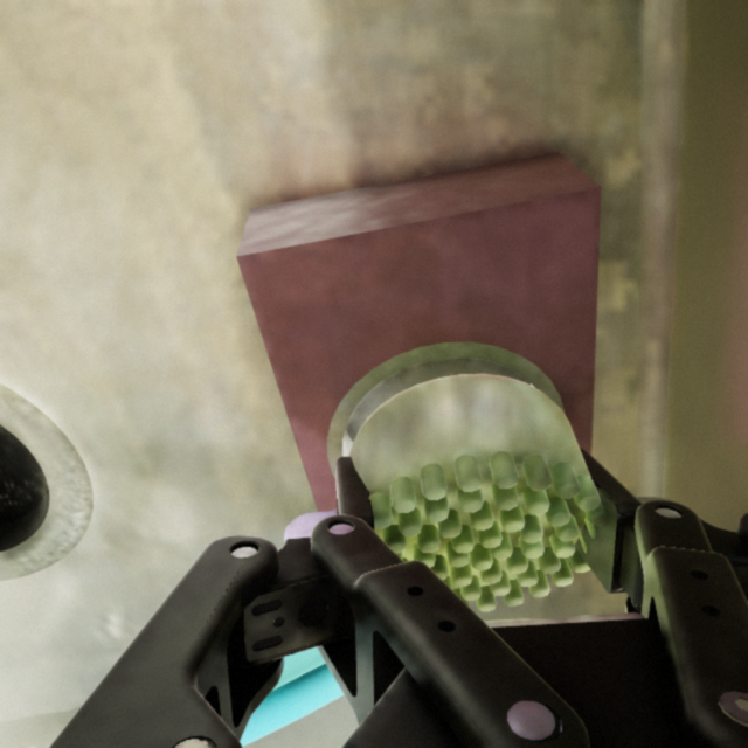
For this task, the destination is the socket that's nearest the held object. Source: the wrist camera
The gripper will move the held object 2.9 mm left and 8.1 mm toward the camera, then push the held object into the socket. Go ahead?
No. That move goes the wrong way. Tilt the held object's back end 3 degrees right and 10 degrees toward the camera, pivoting on its leading end. Move the held object 2.9 mm left and 8.1 mm away from the camera. Then guide it straight in.
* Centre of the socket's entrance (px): [446, 444]
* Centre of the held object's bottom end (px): [457, 445]
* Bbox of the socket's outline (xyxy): [342, 356, 549, 517]
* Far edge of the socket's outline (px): [465, 514]
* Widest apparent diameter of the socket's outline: 209 px
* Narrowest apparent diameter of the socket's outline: 158 px
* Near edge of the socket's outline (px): [423, 361]
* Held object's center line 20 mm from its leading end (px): [469, 505]
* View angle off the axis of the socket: 42 degrees
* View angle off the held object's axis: 52 degrees
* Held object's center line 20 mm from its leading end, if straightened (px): [471, 496]
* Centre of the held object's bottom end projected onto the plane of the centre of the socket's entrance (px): [450, 422]
